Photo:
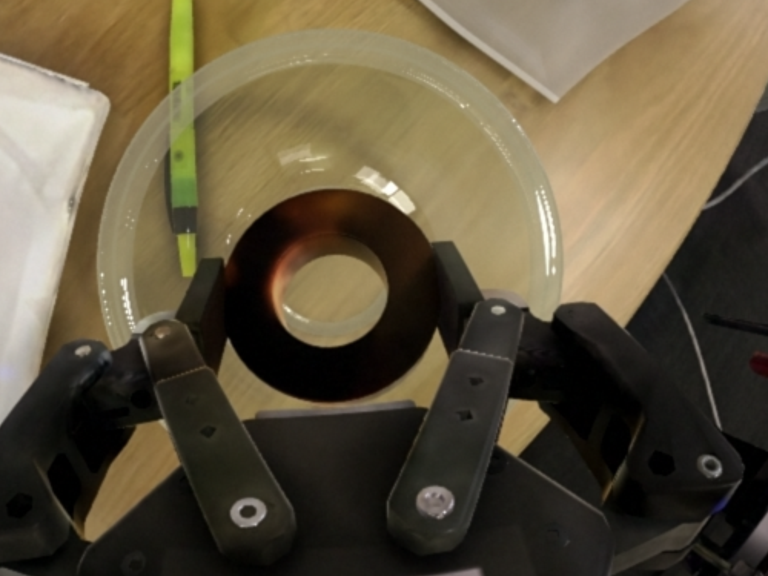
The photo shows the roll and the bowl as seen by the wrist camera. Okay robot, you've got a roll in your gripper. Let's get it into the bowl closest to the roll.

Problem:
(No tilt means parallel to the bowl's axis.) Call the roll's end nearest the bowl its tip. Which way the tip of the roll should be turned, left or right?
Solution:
It should be turned to the left.
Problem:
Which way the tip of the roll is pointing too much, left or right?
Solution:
It points too much to the right.
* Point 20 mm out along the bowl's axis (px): (342, 266)
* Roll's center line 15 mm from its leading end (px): (330, 291)
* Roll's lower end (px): (335, 305)
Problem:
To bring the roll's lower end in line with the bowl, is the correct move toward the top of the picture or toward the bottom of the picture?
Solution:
Up
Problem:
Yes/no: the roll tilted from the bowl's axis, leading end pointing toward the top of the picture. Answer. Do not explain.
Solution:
No
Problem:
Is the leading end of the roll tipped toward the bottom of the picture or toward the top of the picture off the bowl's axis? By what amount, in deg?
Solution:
Down, 21 degrees
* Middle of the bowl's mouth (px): (339, 265)
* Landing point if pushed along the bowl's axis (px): (333, 301)
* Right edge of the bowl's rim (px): (543, 264)
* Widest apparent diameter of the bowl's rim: 417 px
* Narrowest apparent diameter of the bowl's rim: 412 px
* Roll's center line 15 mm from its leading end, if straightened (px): (337, 310)
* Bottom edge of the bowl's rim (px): (338, 472)
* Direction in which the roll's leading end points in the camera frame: [0.12, 0.35, 0.93]
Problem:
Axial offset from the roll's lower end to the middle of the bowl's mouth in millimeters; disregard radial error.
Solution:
Hard to tell when looking along the axis: about 10 to 29 mm. A look from the side would help.
